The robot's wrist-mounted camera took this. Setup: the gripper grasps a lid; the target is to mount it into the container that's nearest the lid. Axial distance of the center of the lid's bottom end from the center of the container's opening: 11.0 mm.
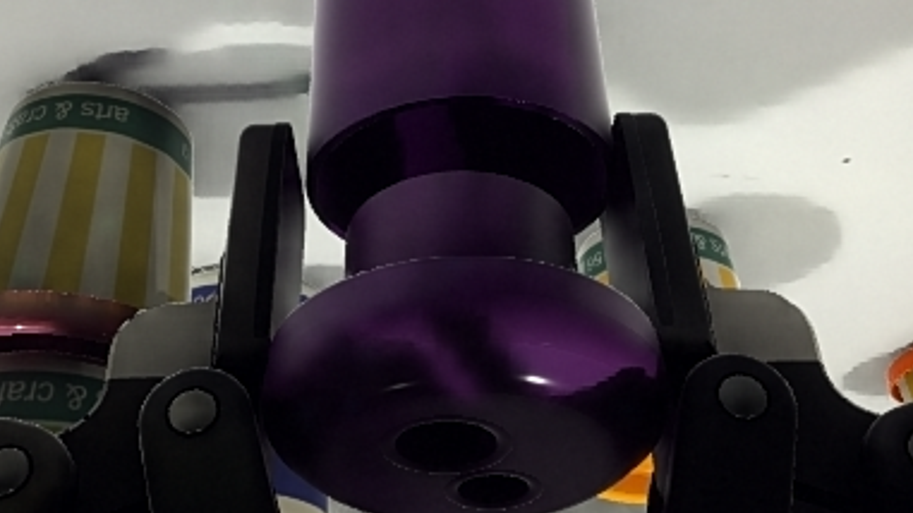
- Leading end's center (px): (459, 243)
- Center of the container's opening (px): (461, 191)
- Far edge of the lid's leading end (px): (462, 304)
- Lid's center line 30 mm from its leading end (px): (466, 465)
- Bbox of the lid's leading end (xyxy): [346, 171, 573, 304]
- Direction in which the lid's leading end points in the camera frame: [-0.01, -0.77, 0.64]
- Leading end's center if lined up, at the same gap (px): (465, 262)
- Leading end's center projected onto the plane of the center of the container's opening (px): (456, 171)

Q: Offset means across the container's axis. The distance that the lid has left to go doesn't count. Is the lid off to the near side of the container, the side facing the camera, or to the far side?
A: near

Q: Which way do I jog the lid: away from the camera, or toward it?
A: away

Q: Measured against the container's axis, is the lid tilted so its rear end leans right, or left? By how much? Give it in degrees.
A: 0°

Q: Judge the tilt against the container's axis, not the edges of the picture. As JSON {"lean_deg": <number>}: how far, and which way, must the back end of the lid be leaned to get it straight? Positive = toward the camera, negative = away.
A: {"lean_deg": -6}

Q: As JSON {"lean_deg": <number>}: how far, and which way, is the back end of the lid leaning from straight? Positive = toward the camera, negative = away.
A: {"lean_deg": 6}
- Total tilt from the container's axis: 6°
